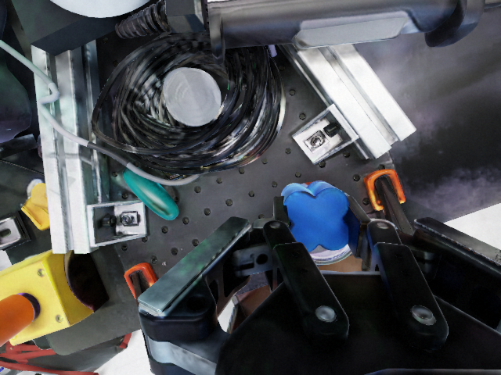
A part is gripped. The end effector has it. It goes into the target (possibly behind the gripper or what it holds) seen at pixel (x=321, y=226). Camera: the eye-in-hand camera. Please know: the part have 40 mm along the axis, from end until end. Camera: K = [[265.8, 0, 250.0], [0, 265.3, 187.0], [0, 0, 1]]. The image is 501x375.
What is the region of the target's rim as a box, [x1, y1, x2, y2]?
[285, 190, 358, 260]

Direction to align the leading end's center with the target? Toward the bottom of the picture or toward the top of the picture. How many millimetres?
down, 19.1 mm

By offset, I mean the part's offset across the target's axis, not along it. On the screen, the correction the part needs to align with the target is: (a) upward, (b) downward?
(b) downward

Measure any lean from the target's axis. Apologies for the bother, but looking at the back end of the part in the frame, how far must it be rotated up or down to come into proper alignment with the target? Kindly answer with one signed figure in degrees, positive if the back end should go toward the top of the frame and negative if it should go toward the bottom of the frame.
+2°

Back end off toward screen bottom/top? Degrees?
Toward screen bottom, 2°

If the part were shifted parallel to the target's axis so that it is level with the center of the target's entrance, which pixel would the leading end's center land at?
(304, 202)

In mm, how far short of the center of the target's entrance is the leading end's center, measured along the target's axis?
Can't tell exactly at this size: about 2 to 26 mm. A closer look would settle it.

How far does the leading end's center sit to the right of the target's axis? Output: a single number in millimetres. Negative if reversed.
-14.4

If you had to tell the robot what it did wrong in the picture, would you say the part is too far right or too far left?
I'd say it's too far left.

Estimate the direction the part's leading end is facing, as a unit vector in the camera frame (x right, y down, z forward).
[0.08, -0.13, 0.99]

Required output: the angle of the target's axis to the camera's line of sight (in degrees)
17°

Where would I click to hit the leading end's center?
(307, 207)

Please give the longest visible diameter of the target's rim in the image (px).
73 px

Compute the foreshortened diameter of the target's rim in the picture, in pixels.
70 px
